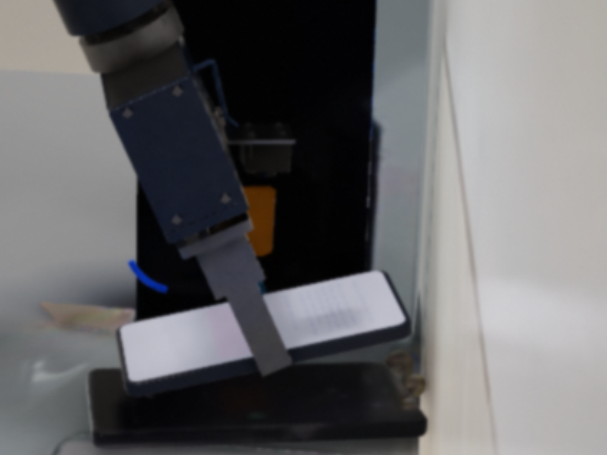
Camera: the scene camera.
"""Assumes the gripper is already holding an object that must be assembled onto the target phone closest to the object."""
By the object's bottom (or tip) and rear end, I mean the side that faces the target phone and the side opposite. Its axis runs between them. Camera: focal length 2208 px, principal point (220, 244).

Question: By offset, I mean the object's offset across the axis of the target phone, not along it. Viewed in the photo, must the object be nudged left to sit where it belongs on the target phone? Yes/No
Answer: Yes

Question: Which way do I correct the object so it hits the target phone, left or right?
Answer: left

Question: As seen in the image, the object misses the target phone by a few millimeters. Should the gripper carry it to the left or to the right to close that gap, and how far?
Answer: To the left, 4.1 mm

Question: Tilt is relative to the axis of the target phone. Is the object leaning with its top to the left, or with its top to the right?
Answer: Top to the left

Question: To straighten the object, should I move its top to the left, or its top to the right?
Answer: Top to the right

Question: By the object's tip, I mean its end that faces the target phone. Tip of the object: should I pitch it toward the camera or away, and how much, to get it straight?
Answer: Toward, 2°

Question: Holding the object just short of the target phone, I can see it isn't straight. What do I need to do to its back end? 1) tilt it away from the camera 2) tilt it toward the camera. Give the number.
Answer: 1

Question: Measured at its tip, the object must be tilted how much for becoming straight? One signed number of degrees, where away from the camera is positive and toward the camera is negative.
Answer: -2°
